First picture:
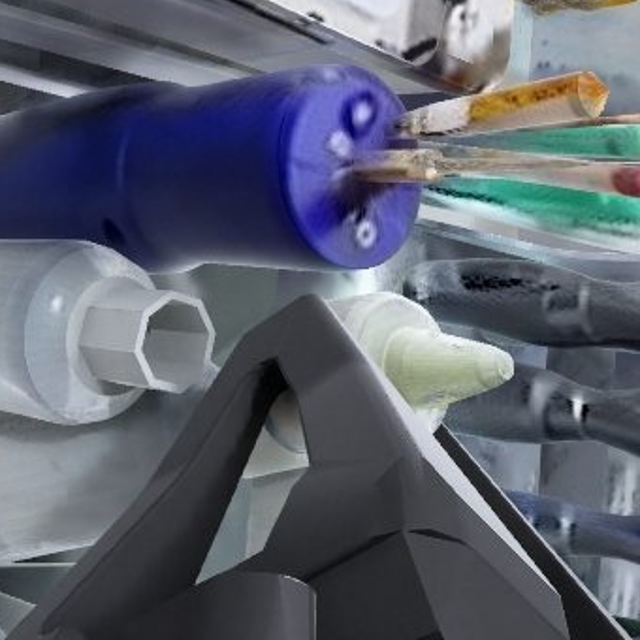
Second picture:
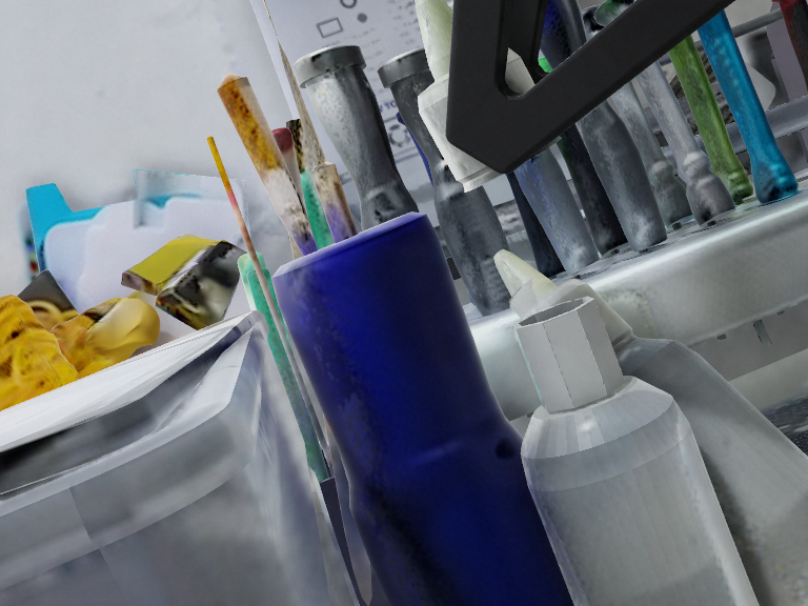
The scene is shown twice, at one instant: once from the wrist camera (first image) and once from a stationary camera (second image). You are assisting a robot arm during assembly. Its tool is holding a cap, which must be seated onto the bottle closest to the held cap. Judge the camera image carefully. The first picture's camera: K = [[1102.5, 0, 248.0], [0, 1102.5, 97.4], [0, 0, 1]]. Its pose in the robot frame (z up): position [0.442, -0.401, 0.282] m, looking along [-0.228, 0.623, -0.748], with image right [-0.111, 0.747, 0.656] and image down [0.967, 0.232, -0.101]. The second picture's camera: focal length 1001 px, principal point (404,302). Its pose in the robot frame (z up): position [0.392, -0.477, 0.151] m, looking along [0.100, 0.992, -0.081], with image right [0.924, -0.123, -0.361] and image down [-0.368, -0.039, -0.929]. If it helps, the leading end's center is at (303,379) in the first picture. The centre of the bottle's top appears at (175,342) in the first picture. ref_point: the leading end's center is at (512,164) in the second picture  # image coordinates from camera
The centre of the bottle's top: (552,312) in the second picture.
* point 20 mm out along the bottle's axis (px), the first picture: (249,349)
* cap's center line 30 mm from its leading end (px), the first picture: (449,364)
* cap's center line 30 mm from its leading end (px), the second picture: (441,33)
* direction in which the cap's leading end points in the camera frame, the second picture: [0.49, 0.86, 0.13]
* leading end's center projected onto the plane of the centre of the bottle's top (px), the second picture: (565,305)
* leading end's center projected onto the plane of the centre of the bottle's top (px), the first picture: (183,363)
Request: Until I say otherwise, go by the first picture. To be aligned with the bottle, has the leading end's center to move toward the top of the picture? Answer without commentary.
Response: yes
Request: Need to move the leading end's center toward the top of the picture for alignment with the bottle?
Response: yes
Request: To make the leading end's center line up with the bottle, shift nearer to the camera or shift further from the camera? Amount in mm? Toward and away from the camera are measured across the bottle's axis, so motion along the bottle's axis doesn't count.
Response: nearer, 2.2 mm
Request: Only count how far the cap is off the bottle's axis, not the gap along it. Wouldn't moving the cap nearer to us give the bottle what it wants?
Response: Yes
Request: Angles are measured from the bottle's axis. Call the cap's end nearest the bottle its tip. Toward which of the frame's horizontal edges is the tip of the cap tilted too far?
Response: Toward the bottom edge
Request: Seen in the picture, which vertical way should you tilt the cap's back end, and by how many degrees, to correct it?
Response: Down, 9°
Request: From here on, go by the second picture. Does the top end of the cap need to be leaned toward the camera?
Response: No
